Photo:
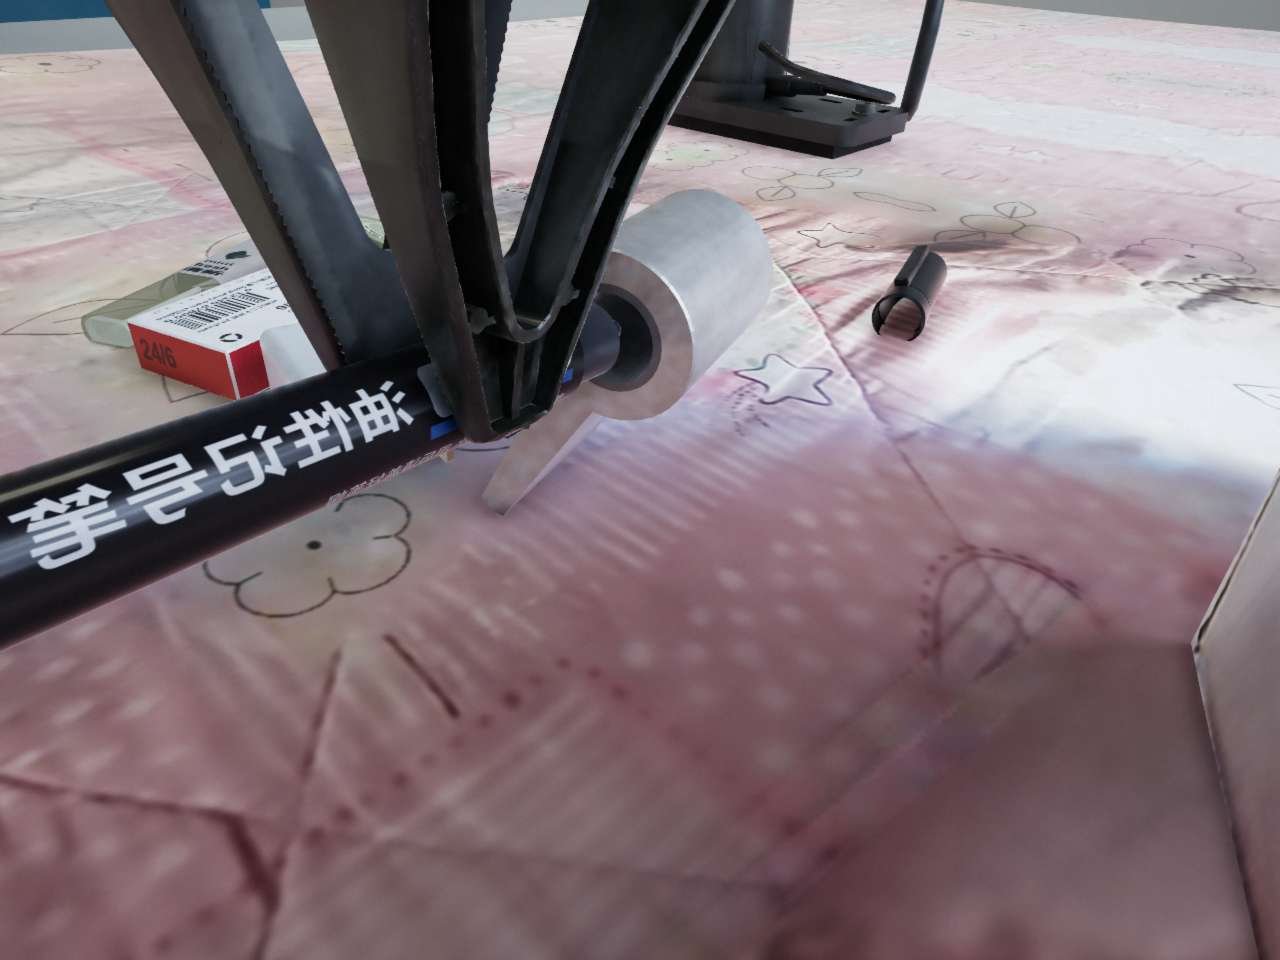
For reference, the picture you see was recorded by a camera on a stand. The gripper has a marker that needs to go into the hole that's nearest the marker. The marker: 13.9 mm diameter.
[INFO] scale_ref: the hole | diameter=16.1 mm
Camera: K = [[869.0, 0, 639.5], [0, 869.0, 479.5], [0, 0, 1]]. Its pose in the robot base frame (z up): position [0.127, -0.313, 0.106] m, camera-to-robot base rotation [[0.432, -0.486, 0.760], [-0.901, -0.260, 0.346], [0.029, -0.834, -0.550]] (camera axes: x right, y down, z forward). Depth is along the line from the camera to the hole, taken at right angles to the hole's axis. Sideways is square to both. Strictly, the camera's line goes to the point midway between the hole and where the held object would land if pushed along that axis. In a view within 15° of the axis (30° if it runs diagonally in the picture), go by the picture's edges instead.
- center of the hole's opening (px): [609, 339]
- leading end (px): [616, 327]
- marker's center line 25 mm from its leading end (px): [516, 366]
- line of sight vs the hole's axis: 36°
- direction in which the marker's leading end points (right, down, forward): [0.54, -0.35, 0.76]
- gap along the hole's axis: 0.26 cm
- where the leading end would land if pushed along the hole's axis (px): [623, 322]
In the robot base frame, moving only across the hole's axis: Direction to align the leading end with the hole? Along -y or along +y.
+y
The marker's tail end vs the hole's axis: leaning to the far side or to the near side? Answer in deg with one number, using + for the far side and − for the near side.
1
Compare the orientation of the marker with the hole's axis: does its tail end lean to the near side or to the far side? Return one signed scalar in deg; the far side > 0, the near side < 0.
1
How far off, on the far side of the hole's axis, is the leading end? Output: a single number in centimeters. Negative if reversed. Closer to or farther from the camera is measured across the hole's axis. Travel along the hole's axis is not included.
-0.44
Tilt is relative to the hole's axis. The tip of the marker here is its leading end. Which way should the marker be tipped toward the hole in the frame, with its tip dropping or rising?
rising
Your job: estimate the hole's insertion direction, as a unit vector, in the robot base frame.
[1.00, 0.00, 0.00]
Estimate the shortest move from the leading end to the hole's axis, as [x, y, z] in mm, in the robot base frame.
[0.0, 2.6, -3.6]
